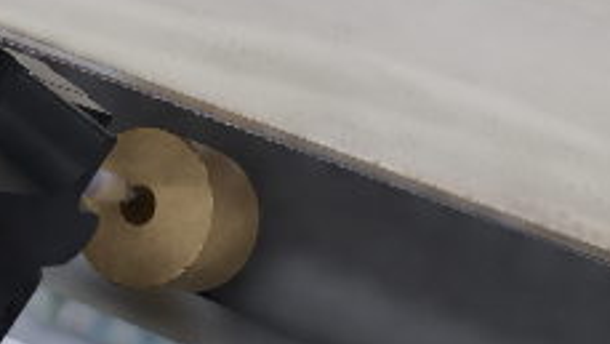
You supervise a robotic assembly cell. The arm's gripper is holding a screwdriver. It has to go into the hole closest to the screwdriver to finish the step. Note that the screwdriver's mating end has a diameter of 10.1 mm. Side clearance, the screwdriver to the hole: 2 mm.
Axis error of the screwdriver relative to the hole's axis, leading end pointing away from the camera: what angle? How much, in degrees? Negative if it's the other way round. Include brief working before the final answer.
If it were straight, the screwdriver would be seen about 32° from end-on
It's seen about 32° from end-on
Its back end leans 32 - 32 = 0°
Answer: 0

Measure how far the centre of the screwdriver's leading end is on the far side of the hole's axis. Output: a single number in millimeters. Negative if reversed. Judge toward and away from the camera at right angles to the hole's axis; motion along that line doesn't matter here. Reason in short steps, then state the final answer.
Leading end at [134, 194], hole at [137, 205]
Gap along the axis ≈ 0.4 mm
Pushed straight in, it lands at [135, 194]
Its miss has a component of 5.0 px away from the camera
Scale that way ≈ 2.49 px/mm
Offset = 5.0 / 2.49 = 2.0 mm
Answer: 2.0

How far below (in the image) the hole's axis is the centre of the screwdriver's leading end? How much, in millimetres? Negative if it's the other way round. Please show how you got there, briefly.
Leading end at [134, 194], hole at [137, 205]
Gap along the axis ≈ 0.4 mm
Pushed straight in, it lands at [135, 194]
Its miss has a component of 9.5 px up in the image
Scale that way ≈ 2.95 px/mm
Offset = 9.5 / 2.95 = 3.2 mm
Answer: -3.2

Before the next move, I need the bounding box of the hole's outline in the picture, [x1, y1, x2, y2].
[120, 184, 156, 226]

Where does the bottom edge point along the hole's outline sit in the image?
[133, 225]

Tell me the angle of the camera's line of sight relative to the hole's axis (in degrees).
32°

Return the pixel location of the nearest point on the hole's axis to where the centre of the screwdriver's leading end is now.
[137, 205]
